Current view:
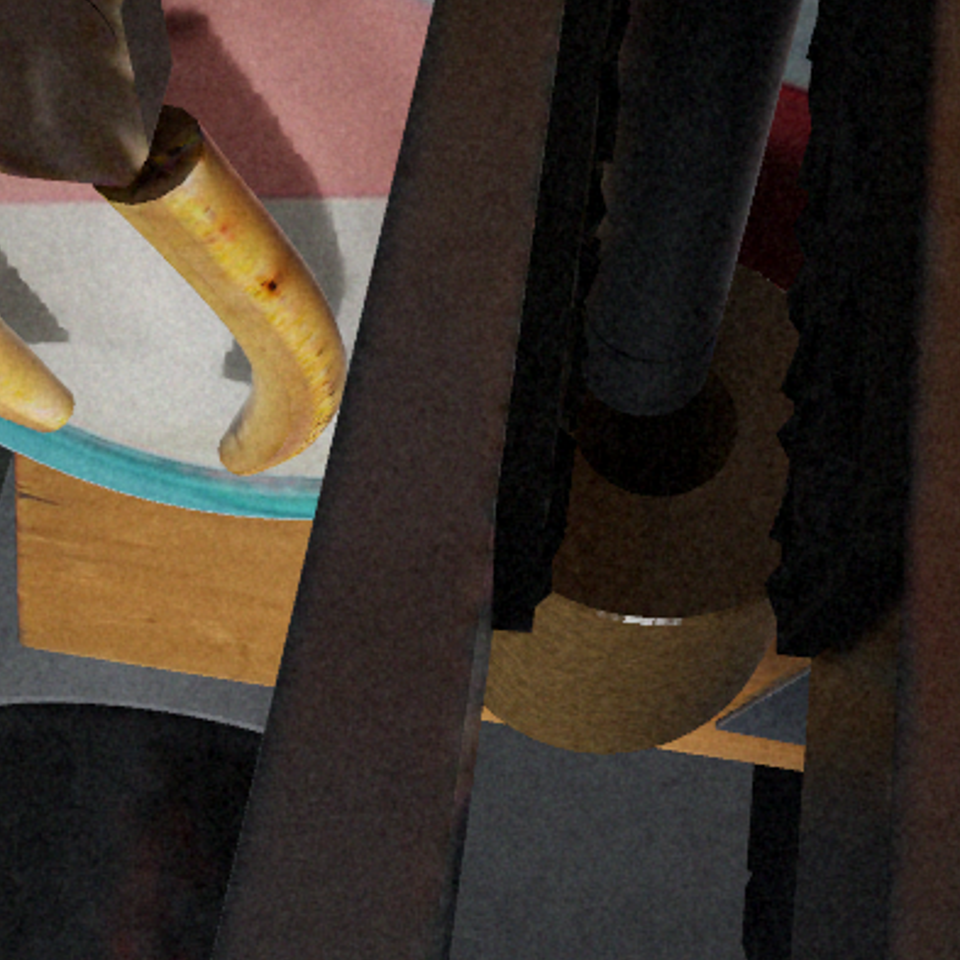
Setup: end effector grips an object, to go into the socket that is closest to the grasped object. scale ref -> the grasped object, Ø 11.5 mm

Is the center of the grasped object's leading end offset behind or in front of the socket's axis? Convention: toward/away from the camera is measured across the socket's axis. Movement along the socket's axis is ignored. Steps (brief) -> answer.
Leading end at [642, 360], socket at [655, 419]
Gap along the axis ≈ 7.7 mm
Pushed straight in, it lands at [632, 398]
Its miss has a component of 14.3 px away from the viewer
Scale that way ≈ 9.85 px/mm
Offset = 14.3 / 9.85 = 1.5 mm
Answer: behind

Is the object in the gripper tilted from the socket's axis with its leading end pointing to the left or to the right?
right

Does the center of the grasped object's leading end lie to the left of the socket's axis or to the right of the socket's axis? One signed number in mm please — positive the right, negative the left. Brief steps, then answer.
Leading end at [642, 360], socket at [655, 419]
Gap along the axis ≈ 7.7 mm
Pushed straight in, it lands at [632, 398]
Its miss has a component of 27.4 px to the left
Scale that way ≈ 11.01 px/mm
Offset = 27.4 / 11.01 = 2.5 mm
Answer: -2.5

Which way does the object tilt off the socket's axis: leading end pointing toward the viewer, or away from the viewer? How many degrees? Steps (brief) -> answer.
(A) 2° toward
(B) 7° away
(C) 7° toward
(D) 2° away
If it were straight, the object would be seen about 28° from end-on
It's seen about 30° from end-on
Its rear end leans 30 - 28 = 2° away from the viewer, so its leading end points toward the viewer
Answer: A
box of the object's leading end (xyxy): [576, 304, 708, 418]
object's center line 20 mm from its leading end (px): [667, 234]
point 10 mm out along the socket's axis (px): [669, 370]
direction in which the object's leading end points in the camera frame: [-0.17, 0.49, 0.85]
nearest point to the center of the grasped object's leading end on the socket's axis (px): [666, 382]
